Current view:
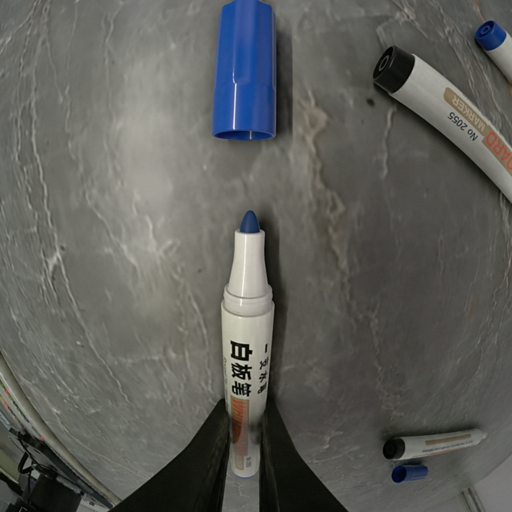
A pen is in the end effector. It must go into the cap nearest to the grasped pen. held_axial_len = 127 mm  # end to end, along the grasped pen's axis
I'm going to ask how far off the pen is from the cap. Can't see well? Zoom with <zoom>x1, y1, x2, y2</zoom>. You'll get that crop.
<zoom>130, 120, 360, 350</zoom>
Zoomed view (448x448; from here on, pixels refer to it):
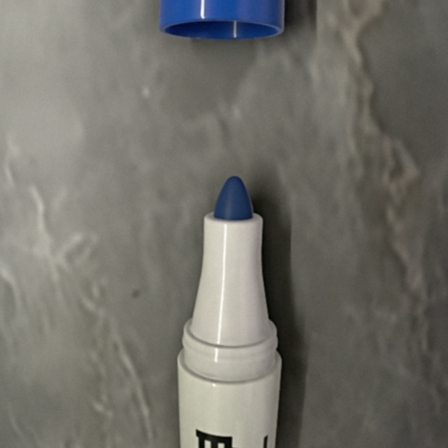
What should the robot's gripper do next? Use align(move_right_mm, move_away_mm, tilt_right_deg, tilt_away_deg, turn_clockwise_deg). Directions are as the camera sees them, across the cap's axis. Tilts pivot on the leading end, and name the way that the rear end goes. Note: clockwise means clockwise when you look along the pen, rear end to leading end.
align(-1.8, 0.1, 1, 0, 0)
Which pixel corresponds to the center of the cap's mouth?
(221, 30)
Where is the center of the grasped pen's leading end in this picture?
(234, 175)
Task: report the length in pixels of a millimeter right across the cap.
8.8
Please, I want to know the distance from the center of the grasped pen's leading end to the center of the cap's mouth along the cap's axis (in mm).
16.9
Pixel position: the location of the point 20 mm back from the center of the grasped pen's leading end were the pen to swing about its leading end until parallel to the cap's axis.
(232, 332)
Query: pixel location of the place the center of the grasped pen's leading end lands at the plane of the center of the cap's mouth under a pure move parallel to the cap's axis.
(237, 30)
